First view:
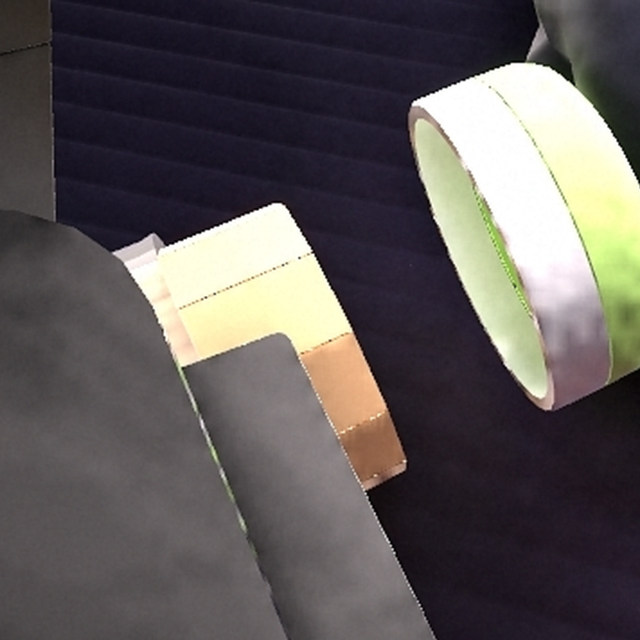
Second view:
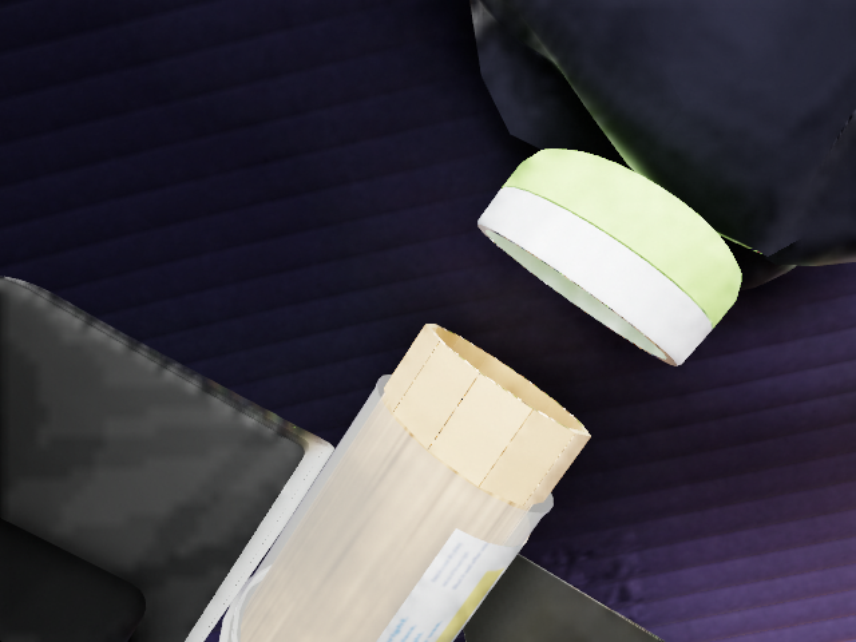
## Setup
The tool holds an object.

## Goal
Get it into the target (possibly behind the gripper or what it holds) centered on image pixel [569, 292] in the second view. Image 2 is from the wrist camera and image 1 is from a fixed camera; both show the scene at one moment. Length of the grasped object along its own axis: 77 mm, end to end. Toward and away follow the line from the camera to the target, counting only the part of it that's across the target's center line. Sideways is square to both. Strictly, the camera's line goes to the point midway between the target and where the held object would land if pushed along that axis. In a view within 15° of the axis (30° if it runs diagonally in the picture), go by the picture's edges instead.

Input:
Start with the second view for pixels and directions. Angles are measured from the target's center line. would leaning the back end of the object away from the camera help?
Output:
yes
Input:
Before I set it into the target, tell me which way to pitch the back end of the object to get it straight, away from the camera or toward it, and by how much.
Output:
Away from the camera by 3°
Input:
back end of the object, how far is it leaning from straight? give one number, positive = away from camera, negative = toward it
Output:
-3°
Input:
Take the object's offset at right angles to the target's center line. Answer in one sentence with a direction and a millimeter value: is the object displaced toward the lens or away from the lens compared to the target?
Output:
It is displaced 2.1 mm away from the lens.
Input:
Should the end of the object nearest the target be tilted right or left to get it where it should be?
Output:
right
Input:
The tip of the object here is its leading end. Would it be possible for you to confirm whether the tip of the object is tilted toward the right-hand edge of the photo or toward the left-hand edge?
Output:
It is tilted toward the left-hand edge.
